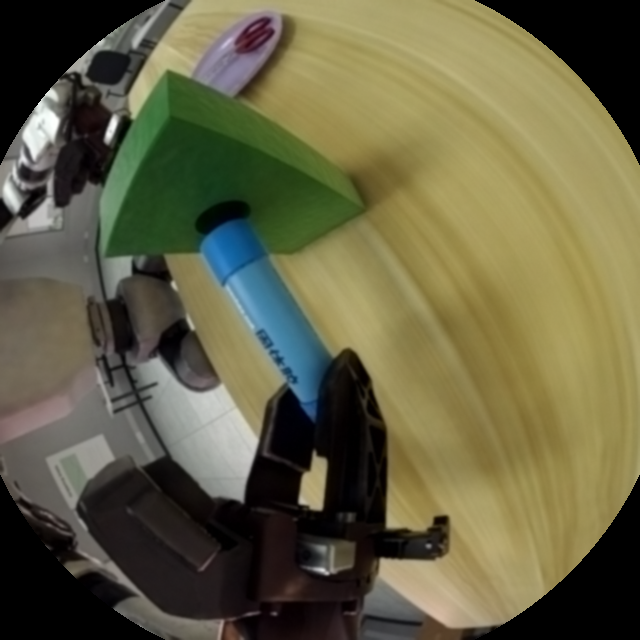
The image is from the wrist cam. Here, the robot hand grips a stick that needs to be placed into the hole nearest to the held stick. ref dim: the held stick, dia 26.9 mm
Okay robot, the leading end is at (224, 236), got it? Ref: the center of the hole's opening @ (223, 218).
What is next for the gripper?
Tilt the stick's rear end 12° to the left and 3° nearer to the camera, pivoting on its leading end. Shift the stick 1.9 mm to the right and 3.4 mm nearer to the camera. Then push it straight in.

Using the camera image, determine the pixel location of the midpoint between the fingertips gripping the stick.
(322, 360)

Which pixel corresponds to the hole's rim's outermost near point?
(218, 203)

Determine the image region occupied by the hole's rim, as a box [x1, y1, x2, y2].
[194, 200, 251, 235]

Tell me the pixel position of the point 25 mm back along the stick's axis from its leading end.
(250, 279)

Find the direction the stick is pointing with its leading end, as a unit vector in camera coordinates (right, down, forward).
[-0.54, -0.84, -0.10]

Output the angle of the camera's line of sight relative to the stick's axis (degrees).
67

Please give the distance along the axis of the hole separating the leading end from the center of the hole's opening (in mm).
7.5

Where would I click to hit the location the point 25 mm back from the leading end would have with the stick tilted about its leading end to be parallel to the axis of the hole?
(240, 283)

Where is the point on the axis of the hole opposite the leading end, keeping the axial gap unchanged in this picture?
(227, 231)

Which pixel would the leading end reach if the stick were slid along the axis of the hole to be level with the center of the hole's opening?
(220, 223)
